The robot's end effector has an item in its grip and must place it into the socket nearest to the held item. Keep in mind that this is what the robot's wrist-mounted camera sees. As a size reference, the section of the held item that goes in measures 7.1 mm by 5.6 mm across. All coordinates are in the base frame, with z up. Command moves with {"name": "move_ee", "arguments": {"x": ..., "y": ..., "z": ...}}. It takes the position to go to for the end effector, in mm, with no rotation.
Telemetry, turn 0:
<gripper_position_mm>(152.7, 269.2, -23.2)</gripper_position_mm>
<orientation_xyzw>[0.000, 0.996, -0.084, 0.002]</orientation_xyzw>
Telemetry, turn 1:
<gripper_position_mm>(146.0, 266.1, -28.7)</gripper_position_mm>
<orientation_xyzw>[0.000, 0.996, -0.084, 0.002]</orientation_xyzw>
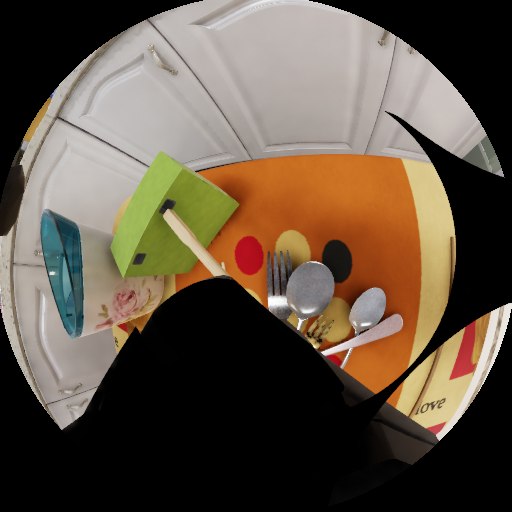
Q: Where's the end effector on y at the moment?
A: 266.1
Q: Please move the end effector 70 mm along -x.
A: {"name": "move_ee", "arguments": {"x": 76.0, "y": 266.1, "z": -28.7}}
